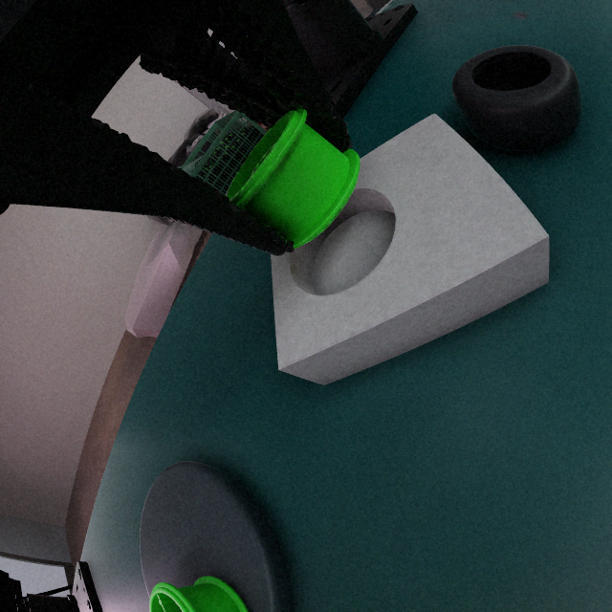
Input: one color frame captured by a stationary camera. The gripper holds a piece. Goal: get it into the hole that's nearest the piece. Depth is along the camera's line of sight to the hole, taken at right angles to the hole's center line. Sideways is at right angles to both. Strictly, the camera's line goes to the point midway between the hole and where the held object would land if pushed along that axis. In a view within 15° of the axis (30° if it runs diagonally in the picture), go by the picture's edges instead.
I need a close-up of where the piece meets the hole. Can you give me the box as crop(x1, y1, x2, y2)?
crop(210, 60, 440, 290)
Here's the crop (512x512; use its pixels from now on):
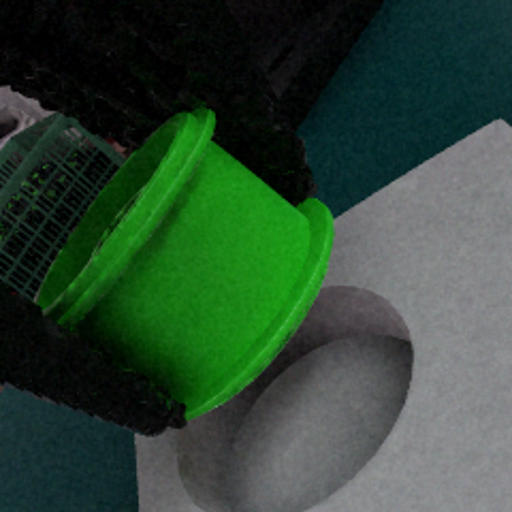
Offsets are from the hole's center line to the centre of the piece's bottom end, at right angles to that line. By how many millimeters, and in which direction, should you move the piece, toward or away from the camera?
2.5 mm toward the camera
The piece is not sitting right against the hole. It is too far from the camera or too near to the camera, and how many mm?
Too far from the camera, by 2.5 mm.
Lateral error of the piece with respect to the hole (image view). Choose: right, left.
Right
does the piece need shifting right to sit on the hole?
no
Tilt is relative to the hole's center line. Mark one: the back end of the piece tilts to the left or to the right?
left
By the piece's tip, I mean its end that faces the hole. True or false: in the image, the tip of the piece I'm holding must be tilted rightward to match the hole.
False
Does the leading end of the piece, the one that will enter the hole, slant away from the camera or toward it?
toward
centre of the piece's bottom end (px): (242, 313)
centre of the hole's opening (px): (284, 395)
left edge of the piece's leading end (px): (162, 417)
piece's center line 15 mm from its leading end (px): (148, 245)
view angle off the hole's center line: 50°
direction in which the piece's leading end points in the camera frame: [0.76, 0.41, 0.51]
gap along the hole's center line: 12.3 mm
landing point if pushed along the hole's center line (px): (296, 366)
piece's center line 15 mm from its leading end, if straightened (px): (164, 238)
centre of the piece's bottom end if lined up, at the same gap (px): (228, 343)
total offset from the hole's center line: 4.8 mm
